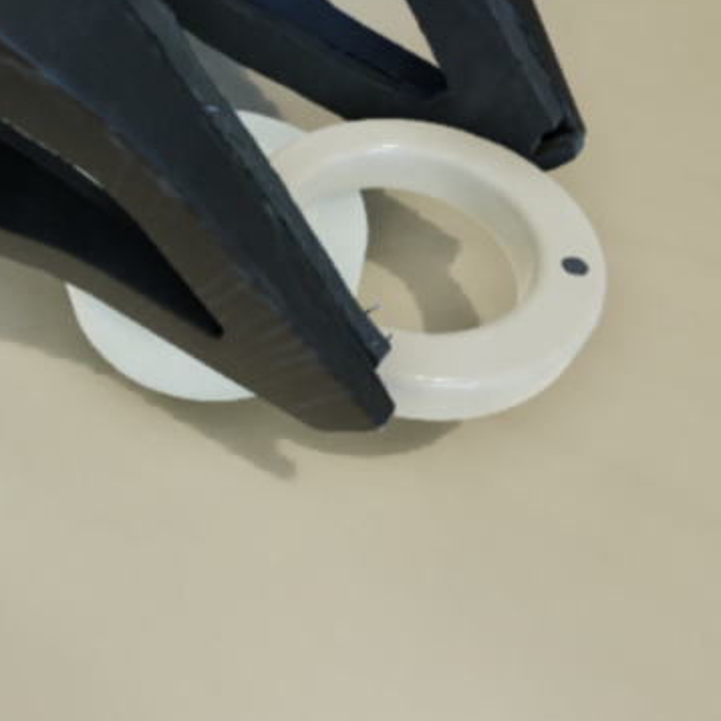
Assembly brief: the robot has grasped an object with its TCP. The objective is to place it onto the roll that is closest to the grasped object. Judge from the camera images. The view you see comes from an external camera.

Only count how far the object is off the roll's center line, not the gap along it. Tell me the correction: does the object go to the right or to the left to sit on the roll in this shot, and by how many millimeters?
To the left, 24.6 millimeters
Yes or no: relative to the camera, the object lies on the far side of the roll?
No
